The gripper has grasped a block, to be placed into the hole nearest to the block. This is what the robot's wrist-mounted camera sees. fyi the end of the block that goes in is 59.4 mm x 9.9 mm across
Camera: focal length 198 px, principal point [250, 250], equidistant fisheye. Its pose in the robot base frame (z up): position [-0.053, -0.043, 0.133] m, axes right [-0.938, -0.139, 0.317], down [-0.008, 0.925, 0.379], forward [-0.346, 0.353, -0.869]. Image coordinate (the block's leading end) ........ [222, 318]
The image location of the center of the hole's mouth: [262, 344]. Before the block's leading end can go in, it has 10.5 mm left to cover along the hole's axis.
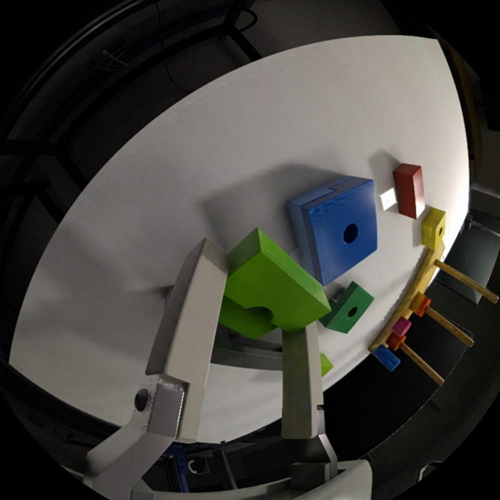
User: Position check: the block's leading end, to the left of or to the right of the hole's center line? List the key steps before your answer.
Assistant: Leading end at [222, 318], hole at [262, 344]
Gap along the axis ≈ 10.5 mm
Pushed straight in, it lands at [215, 329]
Its miss has a component of 46.6 px to the left
Scale that way ≈ 1.38 px/mm
Offset = 46.6 / 1.38 = 33.8 mm
Final answer: left

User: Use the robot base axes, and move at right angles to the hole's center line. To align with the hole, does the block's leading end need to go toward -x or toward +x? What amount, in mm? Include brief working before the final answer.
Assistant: Move to the right ≈ 33.7 mm, along [-0.67, 0.33, 0.66]
Move away from the viewer ≈ 22.0 mm, along [-0.59, 0.29, -0.75]
x: 33.7 × -0.67 + 22.0 × -0.59 = -35.6 mm
Final answer: -x, 35.6 mm

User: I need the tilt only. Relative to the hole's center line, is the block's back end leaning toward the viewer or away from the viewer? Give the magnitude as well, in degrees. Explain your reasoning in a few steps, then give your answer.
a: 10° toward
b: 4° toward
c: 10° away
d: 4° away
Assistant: If it were straight, the block would be seen about 60° from end-on
It's seen about 50° from end-on
Its back end leans 60 - 50 = 10° toward the viewer, so its leading end points away from the viewer
Final answer: a

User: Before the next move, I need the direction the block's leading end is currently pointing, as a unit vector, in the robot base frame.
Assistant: [0.53, 0.79, -0.32]

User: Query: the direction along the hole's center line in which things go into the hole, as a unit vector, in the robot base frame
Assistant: [0.44, 0.90, 0.00]

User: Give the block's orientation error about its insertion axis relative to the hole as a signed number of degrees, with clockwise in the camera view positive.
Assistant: 6°

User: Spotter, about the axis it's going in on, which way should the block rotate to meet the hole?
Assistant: Counterclockwise

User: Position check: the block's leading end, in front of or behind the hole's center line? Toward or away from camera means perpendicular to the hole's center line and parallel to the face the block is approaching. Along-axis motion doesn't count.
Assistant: in front

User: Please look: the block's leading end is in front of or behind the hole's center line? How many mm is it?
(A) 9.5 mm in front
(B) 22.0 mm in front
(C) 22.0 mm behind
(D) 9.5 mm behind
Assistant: B

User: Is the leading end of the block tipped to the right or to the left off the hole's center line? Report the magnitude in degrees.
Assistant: left, 18°

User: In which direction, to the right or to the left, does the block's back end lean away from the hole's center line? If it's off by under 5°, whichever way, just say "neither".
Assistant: right
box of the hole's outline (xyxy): [227, 332, 290, 353]
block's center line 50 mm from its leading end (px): [282, 277]
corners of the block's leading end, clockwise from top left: [186, 290], [254, 329], [254, 340], [182, 302]
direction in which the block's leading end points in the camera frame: [-0.70, 0.60, 0.38]
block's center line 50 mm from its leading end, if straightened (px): [265, 256]
